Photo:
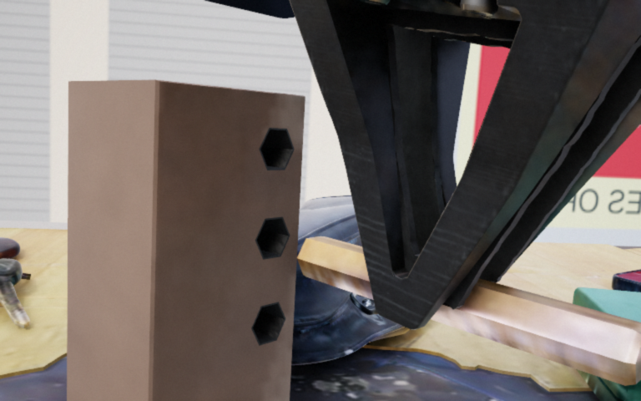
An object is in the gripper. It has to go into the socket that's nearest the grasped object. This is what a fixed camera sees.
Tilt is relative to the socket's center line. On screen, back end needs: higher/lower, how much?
Higher, 2°

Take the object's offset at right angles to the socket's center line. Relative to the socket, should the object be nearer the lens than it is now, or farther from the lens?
Farther

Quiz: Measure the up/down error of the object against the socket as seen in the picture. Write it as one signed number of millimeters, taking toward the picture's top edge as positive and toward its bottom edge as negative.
-2.0 mm

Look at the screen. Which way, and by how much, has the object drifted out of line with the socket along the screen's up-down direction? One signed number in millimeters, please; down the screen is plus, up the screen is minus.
+2.0 mm
